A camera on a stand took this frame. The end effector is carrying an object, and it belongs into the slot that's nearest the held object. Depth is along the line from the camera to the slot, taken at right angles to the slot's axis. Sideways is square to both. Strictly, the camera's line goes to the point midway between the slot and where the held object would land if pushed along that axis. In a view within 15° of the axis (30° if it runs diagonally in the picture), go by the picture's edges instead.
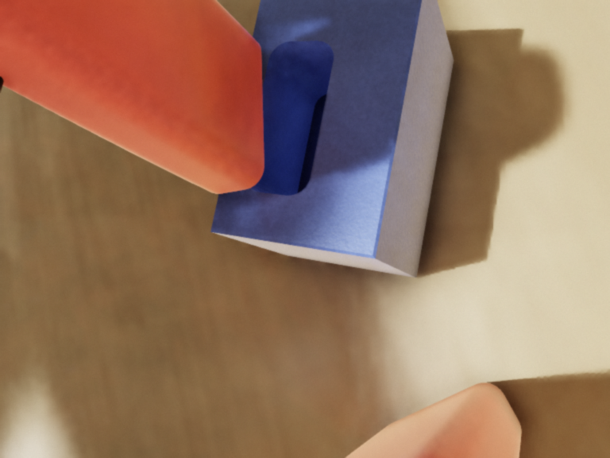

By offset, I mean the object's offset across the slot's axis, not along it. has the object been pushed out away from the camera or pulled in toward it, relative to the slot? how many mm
pushed out away from the camera, 6 mm

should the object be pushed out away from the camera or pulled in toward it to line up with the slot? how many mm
pulled in toward the camera, 6 mm

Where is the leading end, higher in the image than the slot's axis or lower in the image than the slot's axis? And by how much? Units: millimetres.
9 mm lower

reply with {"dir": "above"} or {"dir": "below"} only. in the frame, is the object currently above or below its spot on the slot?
{"dir": "below"}

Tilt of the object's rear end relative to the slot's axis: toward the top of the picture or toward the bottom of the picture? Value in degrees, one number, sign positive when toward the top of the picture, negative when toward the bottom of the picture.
0

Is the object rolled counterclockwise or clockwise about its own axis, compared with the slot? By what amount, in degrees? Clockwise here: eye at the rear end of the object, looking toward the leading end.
15° counterclockwise

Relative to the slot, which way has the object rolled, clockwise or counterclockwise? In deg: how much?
15° counterclockwise

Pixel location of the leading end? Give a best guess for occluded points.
[233, 115]

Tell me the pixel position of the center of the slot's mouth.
[288, 116]

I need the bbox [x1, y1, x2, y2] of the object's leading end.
[204, 34, 266, 197]

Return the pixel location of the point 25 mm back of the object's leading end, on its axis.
[176, 73]

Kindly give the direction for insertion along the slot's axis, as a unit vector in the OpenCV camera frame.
[0.39, 0.17, 0.90]

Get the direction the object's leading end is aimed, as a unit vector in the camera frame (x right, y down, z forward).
[0.39, 0.19, 0.90]

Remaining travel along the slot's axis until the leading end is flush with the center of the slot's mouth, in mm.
12 mm

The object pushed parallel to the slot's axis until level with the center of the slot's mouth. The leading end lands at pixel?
[254, 130]
